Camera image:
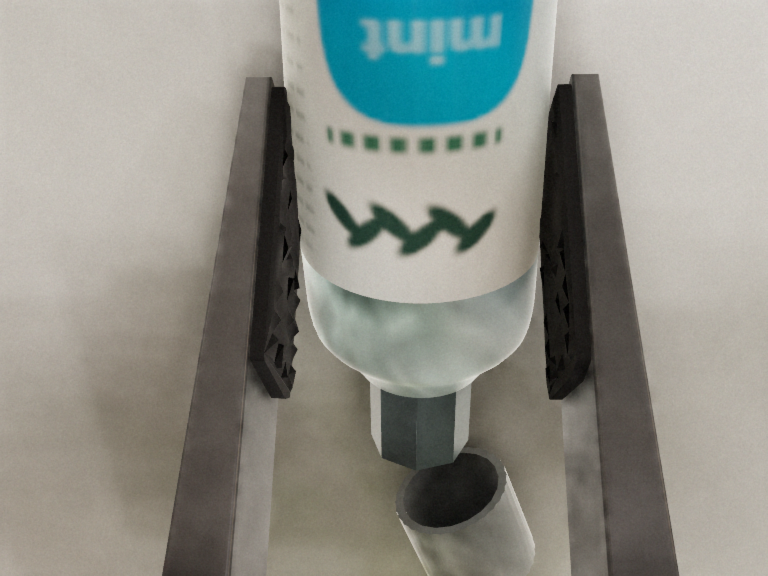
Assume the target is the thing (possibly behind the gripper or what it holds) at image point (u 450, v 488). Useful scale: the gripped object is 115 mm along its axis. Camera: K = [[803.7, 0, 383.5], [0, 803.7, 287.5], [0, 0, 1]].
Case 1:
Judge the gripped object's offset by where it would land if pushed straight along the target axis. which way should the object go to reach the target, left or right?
right

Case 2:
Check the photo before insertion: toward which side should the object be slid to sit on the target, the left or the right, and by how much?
The right, 1.4 mm

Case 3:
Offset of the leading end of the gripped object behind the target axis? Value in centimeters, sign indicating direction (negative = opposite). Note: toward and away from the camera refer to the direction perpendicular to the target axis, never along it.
+0.08

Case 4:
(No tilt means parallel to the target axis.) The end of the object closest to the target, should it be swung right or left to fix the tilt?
It should be swung right.

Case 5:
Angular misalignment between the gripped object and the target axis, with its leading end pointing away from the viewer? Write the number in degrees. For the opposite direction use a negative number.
+6

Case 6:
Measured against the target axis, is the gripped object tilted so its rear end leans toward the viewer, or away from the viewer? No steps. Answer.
toward
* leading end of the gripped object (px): (419, 437)
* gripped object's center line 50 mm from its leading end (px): (419, 213)
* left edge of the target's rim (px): (404, 509)
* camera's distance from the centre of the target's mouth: 17.5 cm
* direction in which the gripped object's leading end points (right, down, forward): [0.02, 0.86, 0.50]
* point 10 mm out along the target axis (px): (434, 454)
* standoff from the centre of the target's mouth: 1.49 cm
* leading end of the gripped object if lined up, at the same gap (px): (426, 436)
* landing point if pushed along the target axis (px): (442, 489)
